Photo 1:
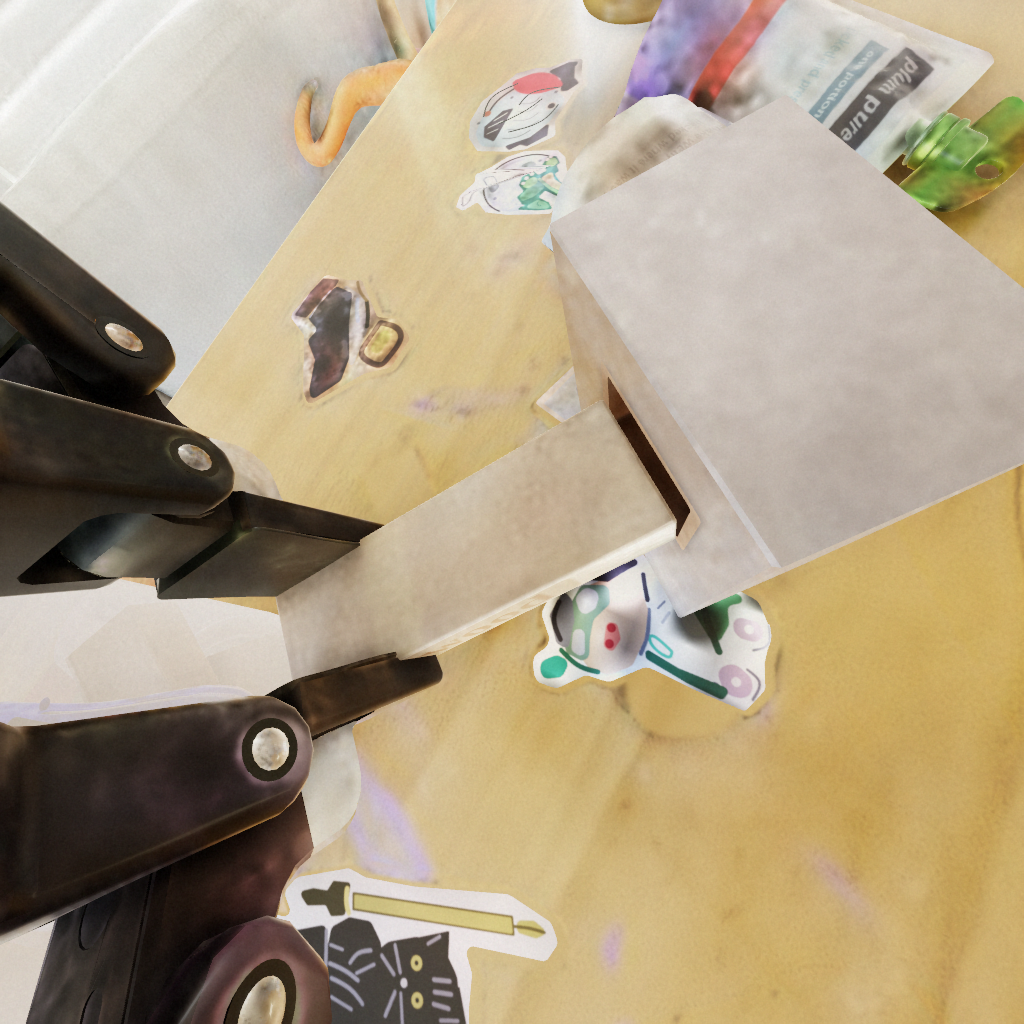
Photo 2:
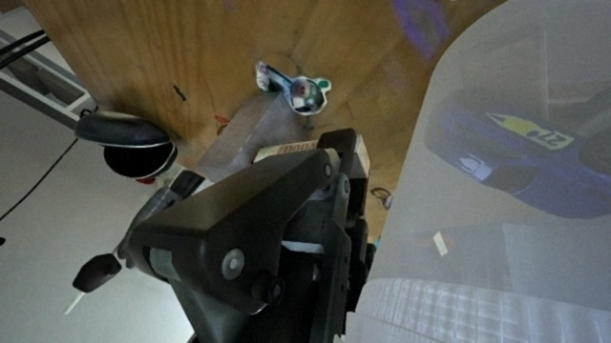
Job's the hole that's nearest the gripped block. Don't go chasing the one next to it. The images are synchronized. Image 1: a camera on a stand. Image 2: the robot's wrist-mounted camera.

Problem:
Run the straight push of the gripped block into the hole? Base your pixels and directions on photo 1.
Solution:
Not yet. Tilt the gripped block's back end 3 degrees up in the image and 6 degrees closer to the camera, pivoting on its leading end. Shift the gripped block 1.4 mm up in the image and 2.0 mm farther from the camera. Then push it straight in.
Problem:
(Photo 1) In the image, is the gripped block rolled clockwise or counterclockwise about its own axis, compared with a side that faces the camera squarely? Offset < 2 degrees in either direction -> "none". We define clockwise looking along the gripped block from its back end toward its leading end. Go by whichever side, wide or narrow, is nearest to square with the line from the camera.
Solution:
Counterclockwise
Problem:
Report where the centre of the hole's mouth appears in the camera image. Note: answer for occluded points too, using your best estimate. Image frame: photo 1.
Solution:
[643, 459]
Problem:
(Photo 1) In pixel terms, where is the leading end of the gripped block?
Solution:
[640, 469]
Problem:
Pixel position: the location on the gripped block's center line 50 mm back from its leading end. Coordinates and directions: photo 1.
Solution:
[410, 592]
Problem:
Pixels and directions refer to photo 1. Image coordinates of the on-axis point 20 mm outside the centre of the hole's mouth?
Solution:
[543, 507]
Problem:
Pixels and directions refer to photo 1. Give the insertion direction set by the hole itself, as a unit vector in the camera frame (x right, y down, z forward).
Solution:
[0.90, -0.43, -0.09]
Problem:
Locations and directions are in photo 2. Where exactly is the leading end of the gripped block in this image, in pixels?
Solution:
[265, 165]
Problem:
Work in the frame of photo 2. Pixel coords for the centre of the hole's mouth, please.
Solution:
[266, 165]
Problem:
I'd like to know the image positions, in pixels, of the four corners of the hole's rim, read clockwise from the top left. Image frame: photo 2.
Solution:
[261, 145], [279, 167], [270, 184], [250, 163]
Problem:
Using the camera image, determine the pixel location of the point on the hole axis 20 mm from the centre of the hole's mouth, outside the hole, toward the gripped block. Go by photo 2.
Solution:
[286, 166]
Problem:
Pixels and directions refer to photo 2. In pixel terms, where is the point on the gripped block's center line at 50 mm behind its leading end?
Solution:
[325, 160]
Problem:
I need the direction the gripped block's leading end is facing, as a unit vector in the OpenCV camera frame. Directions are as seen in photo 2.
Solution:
[-0.87, 0.05, 0.50]
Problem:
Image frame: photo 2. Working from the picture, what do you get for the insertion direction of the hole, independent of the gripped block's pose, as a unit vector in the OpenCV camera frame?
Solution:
[-0.83, -0.05, 0.55]
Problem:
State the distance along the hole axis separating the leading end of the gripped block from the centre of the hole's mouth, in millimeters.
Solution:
1.6 mm
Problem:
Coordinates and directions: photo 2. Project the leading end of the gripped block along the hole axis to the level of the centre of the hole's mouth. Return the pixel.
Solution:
[264, 165]
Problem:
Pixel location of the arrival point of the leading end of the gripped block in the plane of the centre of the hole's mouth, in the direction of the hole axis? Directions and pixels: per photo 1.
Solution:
[649, 465]
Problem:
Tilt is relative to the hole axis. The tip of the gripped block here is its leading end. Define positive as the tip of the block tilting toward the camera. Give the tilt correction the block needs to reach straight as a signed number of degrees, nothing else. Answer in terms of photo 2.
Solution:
-4
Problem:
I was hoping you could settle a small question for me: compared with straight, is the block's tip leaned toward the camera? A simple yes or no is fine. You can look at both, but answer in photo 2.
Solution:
Yes
